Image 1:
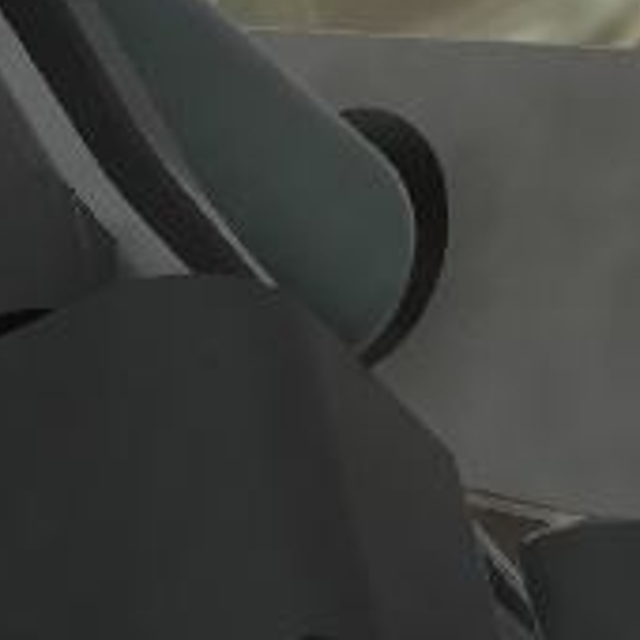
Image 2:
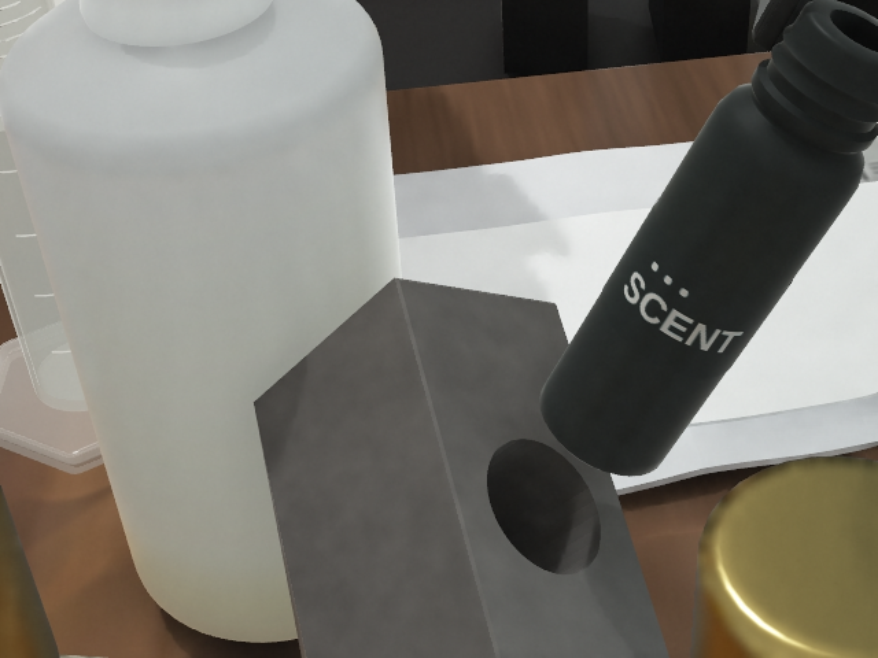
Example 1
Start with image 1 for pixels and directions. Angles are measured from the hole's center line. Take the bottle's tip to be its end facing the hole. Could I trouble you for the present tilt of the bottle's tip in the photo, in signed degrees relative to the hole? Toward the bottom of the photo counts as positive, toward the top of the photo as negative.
+11°
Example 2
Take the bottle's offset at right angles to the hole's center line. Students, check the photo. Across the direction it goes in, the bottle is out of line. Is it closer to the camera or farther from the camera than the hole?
Closer
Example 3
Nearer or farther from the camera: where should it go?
farther
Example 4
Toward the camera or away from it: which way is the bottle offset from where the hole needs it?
Toward
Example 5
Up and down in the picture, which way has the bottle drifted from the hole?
Down
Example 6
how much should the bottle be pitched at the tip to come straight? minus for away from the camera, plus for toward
+15°
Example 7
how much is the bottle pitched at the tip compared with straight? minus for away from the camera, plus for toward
-15°
